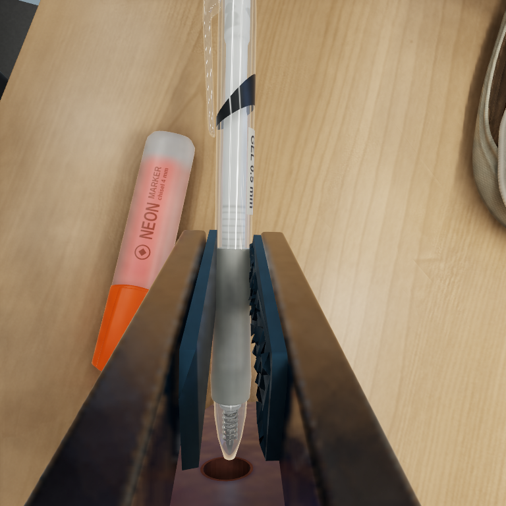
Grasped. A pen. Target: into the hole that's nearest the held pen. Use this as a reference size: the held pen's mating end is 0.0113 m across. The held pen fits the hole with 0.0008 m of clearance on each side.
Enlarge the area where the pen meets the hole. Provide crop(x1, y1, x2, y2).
crop(150, 316, 340, 506)
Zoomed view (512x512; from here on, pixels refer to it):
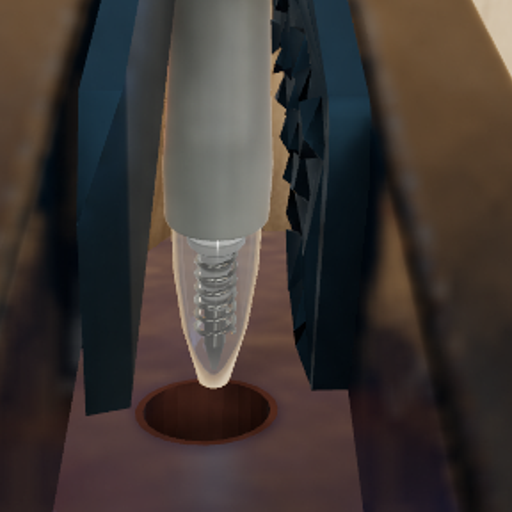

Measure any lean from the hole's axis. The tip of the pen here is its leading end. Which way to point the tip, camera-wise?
Toward the camera.

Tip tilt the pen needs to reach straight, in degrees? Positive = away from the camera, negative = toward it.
-12.2°

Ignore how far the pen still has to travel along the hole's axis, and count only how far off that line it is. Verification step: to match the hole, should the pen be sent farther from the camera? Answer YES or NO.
NO

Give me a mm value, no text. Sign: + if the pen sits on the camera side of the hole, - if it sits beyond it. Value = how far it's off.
-2.1

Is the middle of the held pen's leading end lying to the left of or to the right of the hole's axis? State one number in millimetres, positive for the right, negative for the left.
0.7

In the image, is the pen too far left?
No

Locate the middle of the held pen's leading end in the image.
x=213, y=378

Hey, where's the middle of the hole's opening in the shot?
x=206, y=409

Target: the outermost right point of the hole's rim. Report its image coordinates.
x=270, y=407

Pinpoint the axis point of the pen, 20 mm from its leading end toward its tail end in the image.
x=216, y=193

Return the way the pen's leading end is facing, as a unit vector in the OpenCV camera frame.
[-0.02, 1.00, 0.07]

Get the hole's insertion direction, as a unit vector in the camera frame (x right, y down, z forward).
[0.00, 0.99, -0.14]

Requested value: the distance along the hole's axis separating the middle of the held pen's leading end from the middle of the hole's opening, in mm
2.1

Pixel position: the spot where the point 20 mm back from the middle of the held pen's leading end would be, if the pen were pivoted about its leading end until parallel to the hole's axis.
x=216, y=179

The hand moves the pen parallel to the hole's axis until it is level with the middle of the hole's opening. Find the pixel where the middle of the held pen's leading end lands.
x=213, y=399

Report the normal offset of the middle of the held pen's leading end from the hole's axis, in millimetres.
2.2
